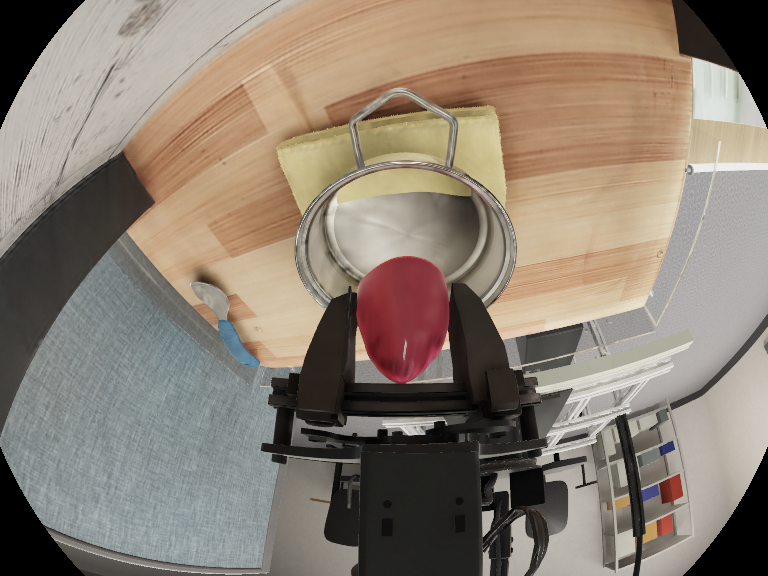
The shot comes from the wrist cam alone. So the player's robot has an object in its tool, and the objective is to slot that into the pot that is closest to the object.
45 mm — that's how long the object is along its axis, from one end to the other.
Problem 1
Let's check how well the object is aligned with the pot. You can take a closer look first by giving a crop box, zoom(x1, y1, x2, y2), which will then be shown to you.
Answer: zoom(180, 120, 610, 550)
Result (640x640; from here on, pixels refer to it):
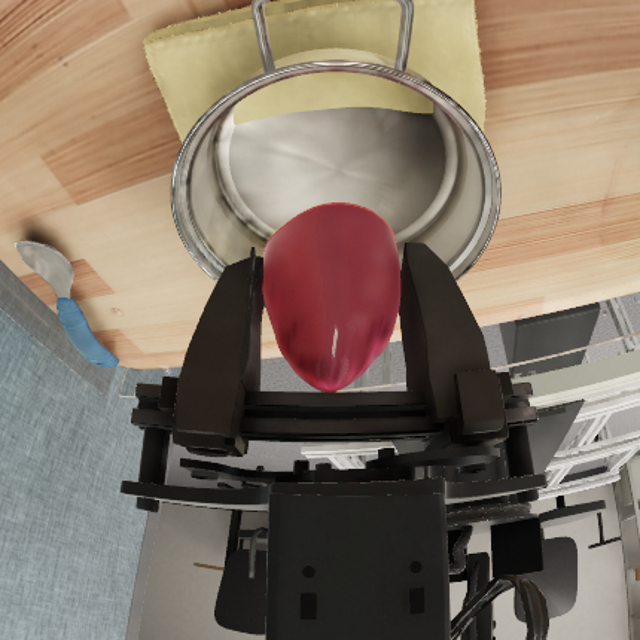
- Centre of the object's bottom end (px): (332, 251)
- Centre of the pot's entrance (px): (333, 224)
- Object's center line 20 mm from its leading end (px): (334, 309)
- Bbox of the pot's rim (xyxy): [175, 66, 495, 319]
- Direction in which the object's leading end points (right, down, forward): [0.01, -0.80, 0.60]
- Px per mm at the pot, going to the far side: 2.5
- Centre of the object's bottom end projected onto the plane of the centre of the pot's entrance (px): (332, 242)

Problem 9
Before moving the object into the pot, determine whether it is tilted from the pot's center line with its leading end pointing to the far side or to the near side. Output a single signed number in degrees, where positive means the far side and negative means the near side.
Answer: -7

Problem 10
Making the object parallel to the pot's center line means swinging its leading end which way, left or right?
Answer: Right

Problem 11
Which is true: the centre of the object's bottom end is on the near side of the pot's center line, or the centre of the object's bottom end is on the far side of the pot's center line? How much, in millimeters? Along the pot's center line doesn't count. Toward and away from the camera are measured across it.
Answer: Far side, 8 mm

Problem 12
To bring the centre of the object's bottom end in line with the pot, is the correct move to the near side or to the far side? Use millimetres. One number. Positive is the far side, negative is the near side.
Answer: -8
